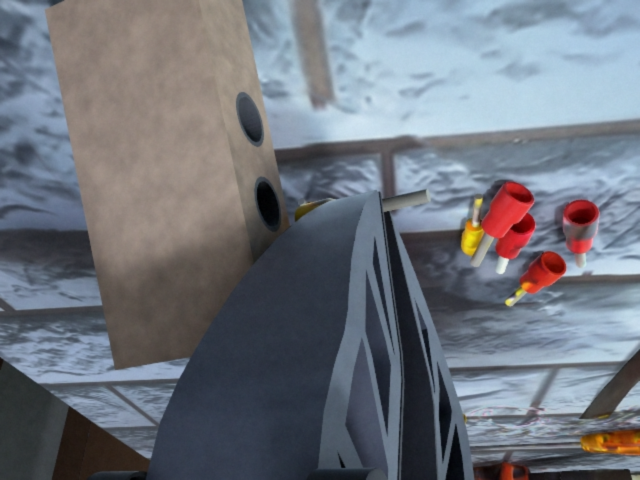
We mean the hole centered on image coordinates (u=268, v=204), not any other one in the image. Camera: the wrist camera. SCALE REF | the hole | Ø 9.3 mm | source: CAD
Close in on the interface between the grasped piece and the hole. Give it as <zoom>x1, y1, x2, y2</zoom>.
<zoom>250, 70, 520, 340</zoom>
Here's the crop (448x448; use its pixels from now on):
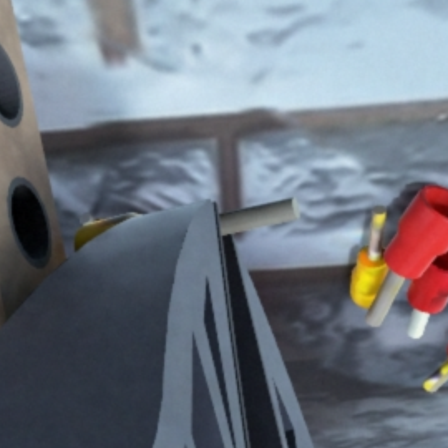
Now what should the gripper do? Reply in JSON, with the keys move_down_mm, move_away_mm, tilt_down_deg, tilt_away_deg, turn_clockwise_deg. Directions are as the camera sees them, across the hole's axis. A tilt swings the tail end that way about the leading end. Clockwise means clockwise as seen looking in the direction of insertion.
{"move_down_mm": -5.7, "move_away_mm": -9.0, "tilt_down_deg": 0, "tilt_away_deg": 7, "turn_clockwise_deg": 0}
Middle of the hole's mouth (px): (30, 222)
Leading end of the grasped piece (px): (89, 255)
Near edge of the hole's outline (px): (13, 225)
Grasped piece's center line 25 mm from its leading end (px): (275, 210)
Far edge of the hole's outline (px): (45, 219)
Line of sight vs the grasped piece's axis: 62°
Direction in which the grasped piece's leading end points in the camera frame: [-0.87, 0.20, 0.45]
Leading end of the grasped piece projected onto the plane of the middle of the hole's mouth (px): (69, 260)
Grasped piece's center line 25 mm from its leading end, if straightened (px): (280, 208)
